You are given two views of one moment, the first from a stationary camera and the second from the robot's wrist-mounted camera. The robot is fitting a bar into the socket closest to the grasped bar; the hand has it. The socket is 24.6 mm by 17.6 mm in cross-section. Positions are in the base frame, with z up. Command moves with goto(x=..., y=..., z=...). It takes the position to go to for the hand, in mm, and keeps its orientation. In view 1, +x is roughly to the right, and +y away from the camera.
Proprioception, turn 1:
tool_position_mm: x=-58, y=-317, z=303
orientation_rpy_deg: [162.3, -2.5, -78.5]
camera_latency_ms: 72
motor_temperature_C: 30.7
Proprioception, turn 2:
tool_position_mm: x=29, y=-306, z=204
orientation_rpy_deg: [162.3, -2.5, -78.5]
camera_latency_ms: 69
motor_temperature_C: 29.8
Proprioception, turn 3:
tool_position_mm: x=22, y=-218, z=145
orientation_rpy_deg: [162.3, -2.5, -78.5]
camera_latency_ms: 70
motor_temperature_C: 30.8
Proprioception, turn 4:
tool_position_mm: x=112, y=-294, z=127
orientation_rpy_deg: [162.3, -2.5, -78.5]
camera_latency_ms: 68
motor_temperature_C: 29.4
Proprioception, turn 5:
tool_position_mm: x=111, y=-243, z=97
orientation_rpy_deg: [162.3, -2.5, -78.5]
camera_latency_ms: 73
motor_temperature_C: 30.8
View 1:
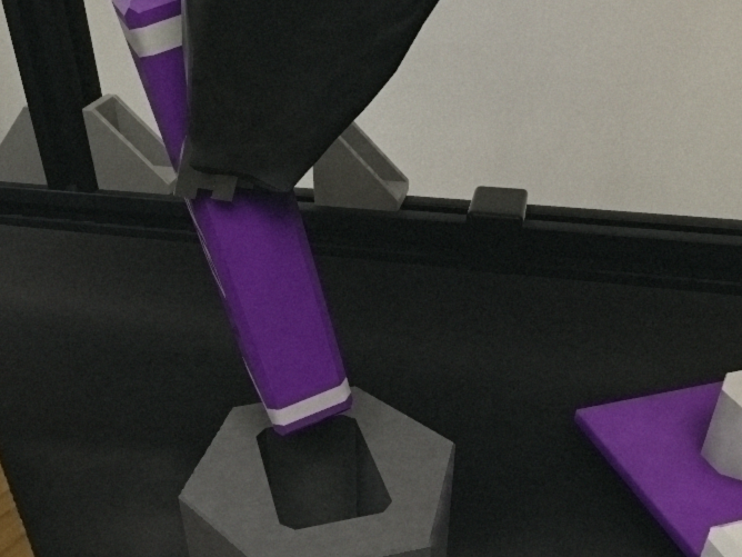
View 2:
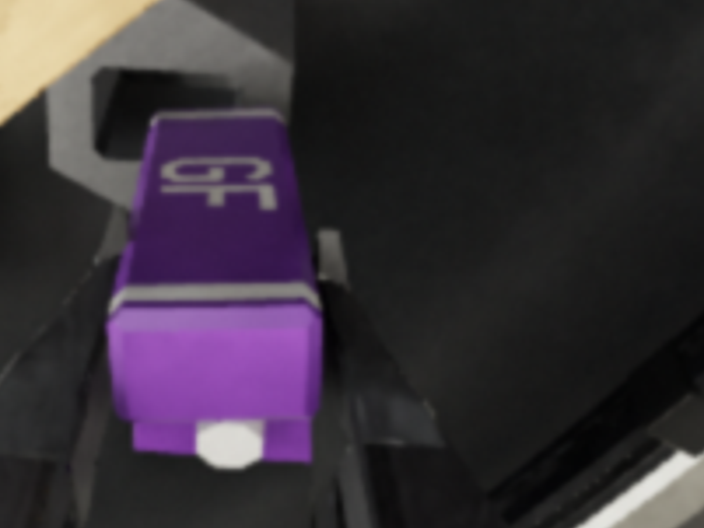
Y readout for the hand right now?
-243
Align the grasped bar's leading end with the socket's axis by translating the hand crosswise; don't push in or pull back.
goto(x=114, y=-252, z=97)
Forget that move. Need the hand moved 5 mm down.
goto(x=111, y=-243, z=92)
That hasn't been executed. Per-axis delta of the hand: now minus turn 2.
x=82, y=63, z=-107
